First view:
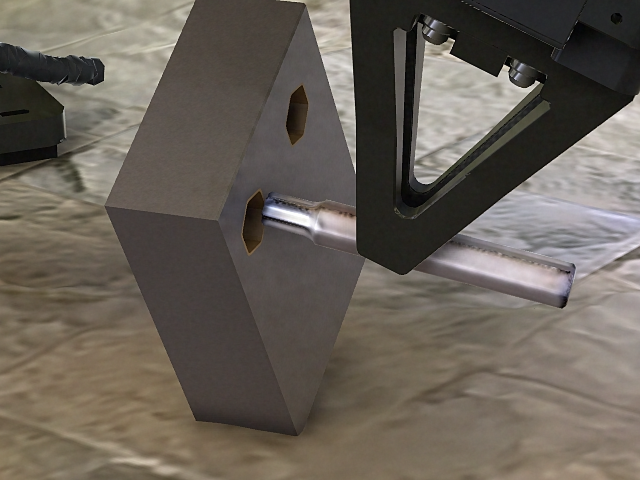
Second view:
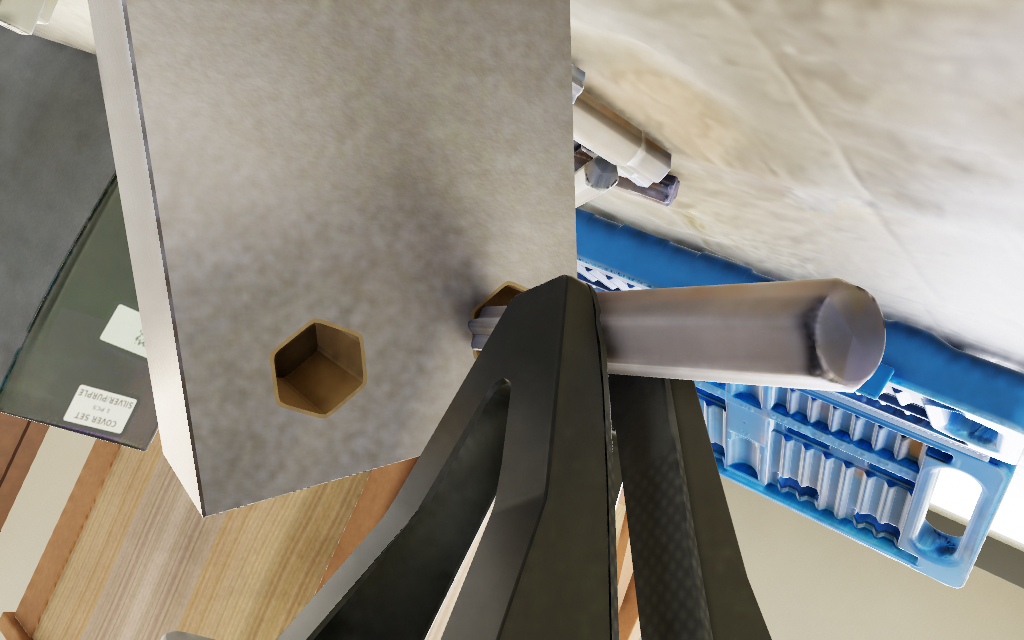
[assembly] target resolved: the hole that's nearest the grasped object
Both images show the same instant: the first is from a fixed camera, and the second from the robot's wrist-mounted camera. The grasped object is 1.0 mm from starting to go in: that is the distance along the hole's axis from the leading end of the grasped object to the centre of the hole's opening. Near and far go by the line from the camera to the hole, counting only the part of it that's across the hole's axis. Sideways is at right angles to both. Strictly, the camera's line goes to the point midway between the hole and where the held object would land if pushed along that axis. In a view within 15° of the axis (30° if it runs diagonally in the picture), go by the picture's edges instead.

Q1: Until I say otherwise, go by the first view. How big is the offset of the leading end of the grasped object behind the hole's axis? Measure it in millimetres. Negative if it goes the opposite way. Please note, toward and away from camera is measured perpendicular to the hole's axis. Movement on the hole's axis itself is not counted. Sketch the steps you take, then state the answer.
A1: The first view: leading end at (265, 207), hole at (254, 222)
The second view: leading end at (487, 331), hole at (509, 326)
Let g be the gap along the axis, d the offset away from the first view's camera, and s the offset downward in the first view
s ≈ -3.7 mm
In the first view it looks 2.1 mm out along the axis: 0.93 g + 0.36 d = 2.1
In the second view it looks -3.0 mm out along the axis: 0.57 g - 0.76 d + 0.33 s = -3.0
Solving: g = 1.0 mm, d = 3.1 mm
Answer: 3.1

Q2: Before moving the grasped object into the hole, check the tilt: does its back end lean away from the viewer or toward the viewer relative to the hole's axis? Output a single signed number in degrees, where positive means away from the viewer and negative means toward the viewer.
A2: 12
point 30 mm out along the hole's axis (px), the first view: (374, 237)
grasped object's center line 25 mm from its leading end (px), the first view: (367, 233)
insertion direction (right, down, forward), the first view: [-0.93, -0.12, 0.33]
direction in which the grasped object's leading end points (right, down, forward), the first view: [-0.96, -0.25, 0.14]
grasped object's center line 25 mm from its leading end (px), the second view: (569, 332)
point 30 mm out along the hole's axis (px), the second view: (620, 375)
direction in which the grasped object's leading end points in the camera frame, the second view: [-0.48, 0.01, 0.88]
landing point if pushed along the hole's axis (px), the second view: (484, 330)
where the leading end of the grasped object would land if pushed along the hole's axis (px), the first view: (261, 207)

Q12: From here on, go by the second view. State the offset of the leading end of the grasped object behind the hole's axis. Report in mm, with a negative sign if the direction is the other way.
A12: -4.3

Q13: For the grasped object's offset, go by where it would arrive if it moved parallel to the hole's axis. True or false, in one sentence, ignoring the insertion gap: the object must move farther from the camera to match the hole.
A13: True, it must move farther from the camera.
